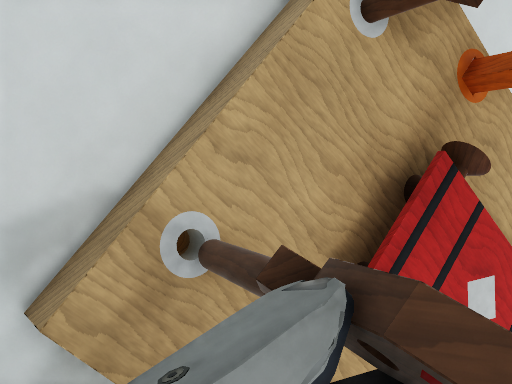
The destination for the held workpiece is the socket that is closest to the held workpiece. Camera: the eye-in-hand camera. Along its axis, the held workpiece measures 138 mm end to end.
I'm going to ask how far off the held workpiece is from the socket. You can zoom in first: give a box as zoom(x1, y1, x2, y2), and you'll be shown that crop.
zoom(130, 190, 290, 350)
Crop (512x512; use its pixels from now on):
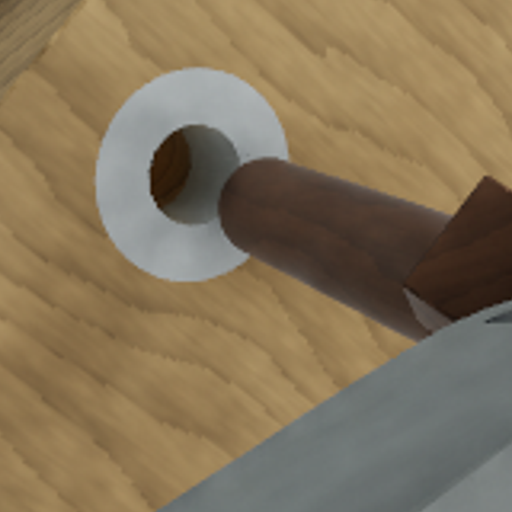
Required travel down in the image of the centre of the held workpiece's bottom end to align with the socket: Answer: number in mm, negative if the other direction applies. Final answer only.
-1.4
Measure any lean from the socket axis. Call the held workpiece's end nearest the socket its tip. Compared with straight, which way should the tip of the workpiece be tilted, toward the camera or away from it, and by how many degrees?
Toward the camera, 10°
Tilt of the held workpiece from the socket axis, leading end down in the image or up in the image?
up
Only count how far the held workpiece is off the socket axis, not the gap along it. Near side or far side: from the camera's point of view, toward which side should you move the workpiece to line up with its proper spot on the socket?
Near side
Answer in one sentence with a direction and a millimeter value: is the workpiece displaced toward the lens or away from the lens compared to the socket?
It is displaced 6.4 mm away from the lens.
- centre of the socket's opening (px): (195, 174)
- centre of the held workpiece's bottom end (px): (255, 202)
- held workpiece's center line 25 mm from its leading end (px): (330, 234)
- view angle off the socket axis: 27°
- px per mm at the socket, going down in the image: 9.0
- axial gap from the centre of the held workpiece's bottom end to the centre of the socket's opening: 3.5 mm
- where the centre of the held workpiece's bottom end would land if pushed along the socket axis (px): (241, 198)
